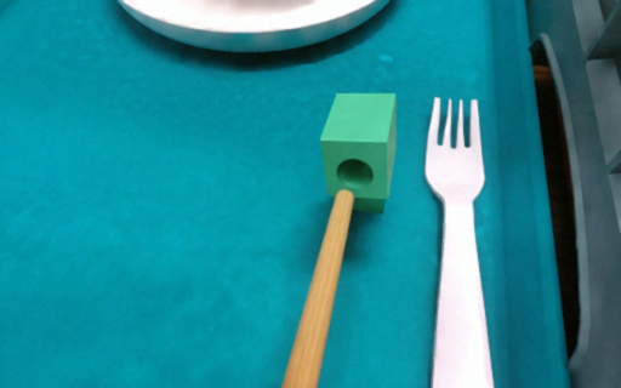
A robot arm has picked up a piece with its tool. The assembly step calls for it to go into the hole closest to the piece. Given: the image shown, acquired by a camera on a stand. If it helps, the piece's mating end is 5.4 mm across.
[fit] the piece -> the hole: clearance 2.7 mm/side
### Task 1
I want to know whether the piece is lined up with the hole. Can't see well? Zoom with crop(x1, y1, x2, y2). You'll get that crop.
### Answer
crop(300, 120, 460, 280)
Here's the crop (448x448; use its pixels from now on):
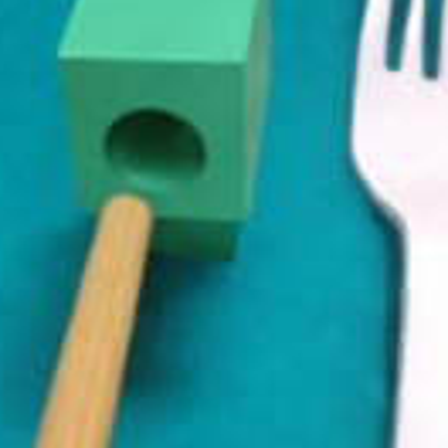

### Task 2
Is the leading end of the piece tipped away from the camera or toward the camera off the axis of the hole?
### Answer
Away

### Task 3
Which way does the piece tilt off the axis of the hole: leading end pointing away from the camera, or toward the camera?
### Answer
Away

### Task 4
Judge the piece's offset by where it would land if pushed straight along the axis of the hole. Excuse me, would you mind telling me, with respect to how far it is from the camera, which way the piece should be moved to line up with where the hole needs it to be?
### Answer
Farther from the camera

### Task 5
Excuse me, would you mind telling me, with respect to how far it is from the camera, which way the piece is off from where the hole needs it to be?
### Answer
Too near the camera

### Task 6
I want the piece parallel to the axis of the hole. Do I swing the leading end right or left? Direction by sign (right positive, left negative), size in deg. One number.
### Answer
1
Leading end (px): (128,211)
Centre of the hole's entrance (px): (154,150)
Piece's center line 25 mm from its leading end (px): (83,396)
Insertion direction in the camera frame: [0.22, -0.64, 0.74]
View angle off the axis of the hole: 39 degrees
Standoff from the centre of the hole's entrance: 11.9 mm
